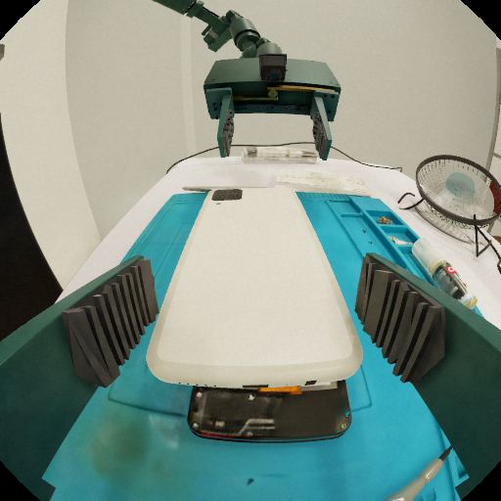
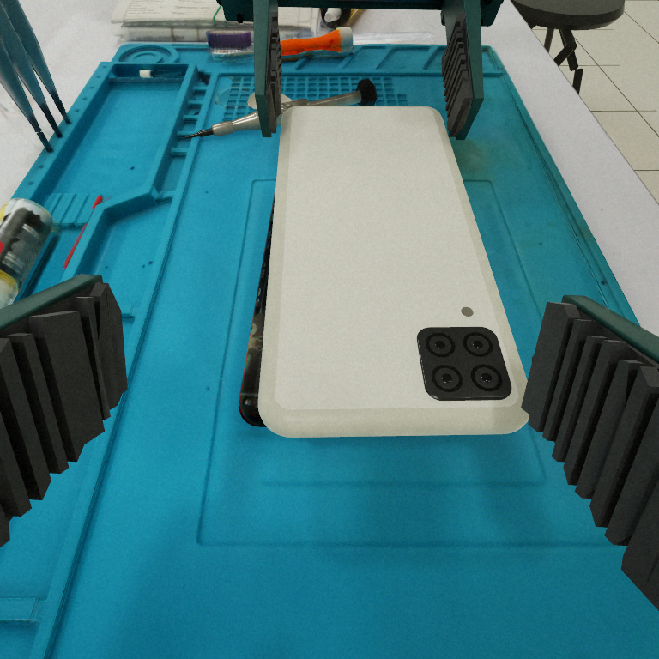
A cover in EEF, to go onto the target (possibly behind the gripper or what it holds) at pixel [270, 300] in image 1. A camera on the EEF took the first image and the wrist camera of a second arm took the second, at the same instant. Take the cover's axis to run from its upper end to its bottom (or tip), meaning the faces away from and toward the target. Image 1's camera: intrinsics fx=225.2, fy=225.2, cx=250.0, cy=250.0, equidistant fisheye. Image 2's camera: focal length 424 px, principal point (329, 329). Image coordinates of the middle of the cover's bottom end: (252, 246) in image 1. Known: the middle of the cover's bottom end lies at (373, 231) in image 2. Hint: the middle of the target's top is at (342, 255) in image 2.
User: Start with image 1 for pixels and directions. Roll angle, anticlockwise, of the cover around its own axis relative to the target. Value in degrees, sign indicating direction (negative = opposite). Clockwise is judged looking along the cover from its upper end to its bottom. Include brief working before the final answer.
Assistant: Across its bottom, its midline runs from (188, 247) to (316, 245)
Matched to the target, that would run from (189, 245) to (317, 247)
So it's rolled about 3° anticlockwise
Final answer: 3
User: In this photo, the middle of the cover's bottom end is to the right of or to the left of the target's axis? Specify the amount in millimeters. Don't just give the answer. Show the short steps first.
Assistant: Bottom at (252, 246), target at (270, 300)
Gap along the axis ≈ 29.4 mm
Pushed straight on, it lands at (253, 282)
Its miss has a component of 18.1 px to the left
Scale that way ≈ 1.55 px/mm
Offset = 18.1 / 1.55 = 11.7 mm
Final answer: Left, 11.7 mm
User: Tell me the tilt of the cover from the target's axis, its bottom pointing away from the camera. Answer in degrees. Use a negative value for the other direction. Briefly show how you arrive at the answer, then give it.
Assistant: Bottom at (252, 246)
10 mm back along its center line: (252, 231)
If it were straight, that would be at (252, 231)
The difference has a component of 0.0 px nearer to the camera
At about 0.89 px/mm, that's 0.0 / 0.89 = 0.0 mm
Its upper end leans asin(0.0 / 10) = 0° that way
Final answer: 0
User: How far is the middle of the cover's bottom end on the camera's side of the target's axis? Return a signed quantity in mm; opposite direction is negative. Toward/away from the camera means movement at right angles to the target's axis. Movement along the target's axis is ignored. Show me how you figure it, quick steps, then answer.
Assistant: Image 1: bottom at (252, 246), target at (270, 300)
Image 2: bottom at (373, 231), target at (342, 255)
Let g be the gap along the axis, d the offset away from image 1's camera, and s the offset to the right in image 1
s ≈ -11.6 mm
In image 1 it looks 30.7 mm out along the axis: 0.67 g + 0.74 d + 0.05 s = 30.7
In image 2 it looks 9.7 mm out along the axis: 0.7 g - 0.71 d - 0.01 s = 9.7
Solving: g = 29.5 mm, d = 15.6 mm
Final answer: -15.6
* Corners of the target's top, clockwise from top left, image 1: (228, 231), (309, 233), (355, 431), (182, 431)
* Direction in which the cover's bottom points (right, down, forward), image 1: [0.01, 0.82, 0.58]
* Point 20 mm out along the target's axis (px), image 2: (343, 222)
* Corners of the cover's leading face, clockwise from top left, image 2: (283, 118), (436, 117), (535, 435), (257, 440)
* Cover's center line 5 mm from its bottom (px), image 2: (374, 221)
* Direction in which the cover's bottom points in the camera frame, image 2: [-0.01, 0.57, 0.82]
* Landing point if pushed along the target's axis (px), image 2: (367, 281)
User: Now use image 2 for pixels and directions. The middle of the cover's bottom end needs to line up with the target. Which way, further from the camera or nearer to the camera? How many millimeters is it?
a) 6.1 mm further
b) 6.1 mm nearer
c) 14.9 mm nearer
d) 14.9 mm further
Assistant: d
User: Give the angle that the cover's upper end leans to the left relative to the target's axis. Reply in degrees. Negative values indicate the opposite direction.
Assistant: 0
